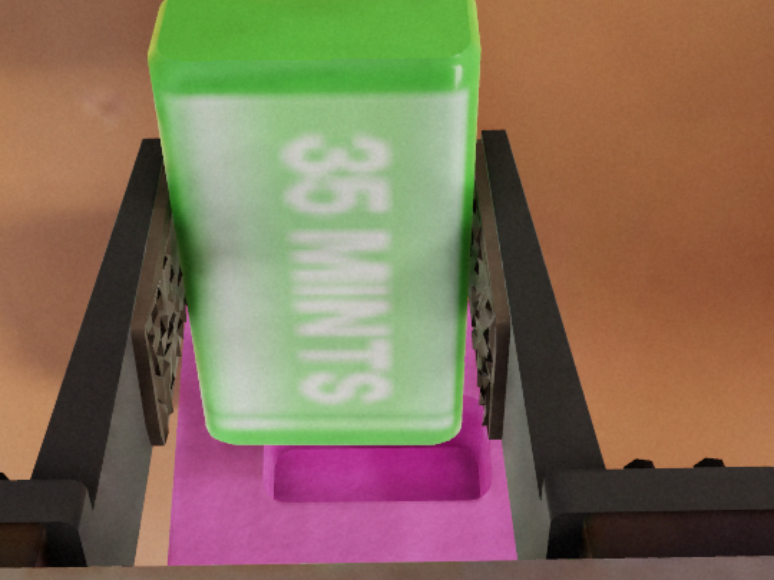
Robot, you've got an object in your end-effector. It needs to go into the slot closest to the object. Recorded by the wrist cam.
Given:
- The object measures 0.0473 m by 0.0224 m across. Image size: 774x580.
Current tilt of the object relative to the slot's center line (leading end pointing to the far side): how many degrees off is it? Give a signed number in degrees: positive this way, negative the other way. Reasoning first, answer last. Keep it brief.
Leading end at (334, 400)
50 mm back along its center line: (324, 200)
If it were straight, that would be at (325, 268)
The difference has a component of 74.2 px to the far side
At about 5.33 px/mm, that's 74.2 / 5.33 = 13.9 mm
Its back end leans asin(13.9 / 50) = 16° that way, so its leading end points to the near side
So: -16
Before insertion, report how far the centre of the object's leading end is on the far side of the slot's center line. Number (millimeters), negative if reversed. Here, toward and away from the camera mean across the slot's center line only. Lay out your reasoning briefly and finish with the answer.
Leading end at (334, 400), slot at (376, 447)
Gap along the axis ≈ 36.5 mm
Pushed straight in, it lands at (339, 470)
Its miss has a component of 21.9 px to the near side
Scale that way ≈ 4.41 px/mm
Offset = 21.9 / 4.41 = 5.0 mm
So: -5.0
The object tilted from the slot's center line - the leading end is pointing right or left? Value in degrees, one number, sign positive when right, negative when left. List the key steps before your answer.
Leading end at (334, 400)
50 mm back along its center line: (324, 200)
If it were straight, that would be at (325, 268)
The difference has a component of 0.1 px right
At about 6.27 px/mm, that's 0.1 / 6.27 = 0.0 mm
Its back end leans asin(0.0 / 50) = 0° that way
So: 0
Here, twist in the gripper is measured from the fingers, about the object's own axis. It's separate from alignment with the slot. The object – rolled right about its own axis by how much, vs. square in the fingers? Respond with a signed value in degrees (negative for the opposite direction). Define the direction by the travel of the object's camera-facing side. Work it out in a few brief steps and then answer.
Across its leading end, its midline runs from (210, 400) to (459, 400)
Square in the fingers, that would run from (210, 403) to (459, 398)
So it's rolled about 2° left
So: -2
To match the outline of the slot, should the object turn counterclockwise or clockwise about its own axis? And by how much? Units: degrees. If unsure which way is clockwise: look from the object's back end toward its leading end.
1 degree counterclockwise
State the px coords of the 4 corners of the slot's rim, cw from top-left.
(265, 397), (486, 394), (494, 500), (261, 503)
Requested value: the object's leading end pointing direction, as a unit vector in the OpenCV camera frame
[0.03, 0.76, 0.65]
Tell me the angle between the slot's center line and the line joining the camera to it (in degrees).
22
